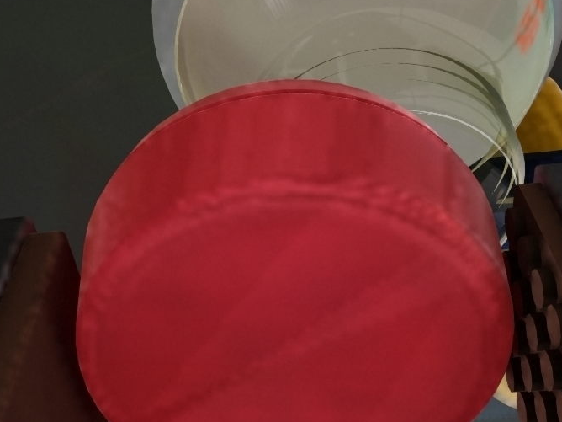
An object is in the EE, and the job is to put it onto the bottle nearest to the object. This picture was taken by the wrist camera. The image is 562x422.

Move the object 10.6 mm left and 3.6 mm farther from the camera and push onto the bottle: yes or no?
No. That move goes the wrong way. Swing the object's back end 10° farther from the camera, pivoting on its leading end. Shift the object 10.6 mm right and 3.6 mm farther from the camera. Then slide it straight on.
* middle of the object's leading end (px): (290,238)
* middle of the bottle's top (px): (387,215)
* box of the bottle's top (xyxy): [253, 108, 523, 299]
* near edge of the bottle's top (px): (384,108)
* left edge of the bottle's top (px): (253,229)
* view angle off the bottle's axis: 46°
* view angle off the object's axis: 38°
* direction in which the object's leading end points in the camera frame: [-0.04, -0.57, 0.82]
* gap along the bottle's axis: 5.2 mm
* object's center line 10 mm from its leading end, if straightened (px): (293,316)
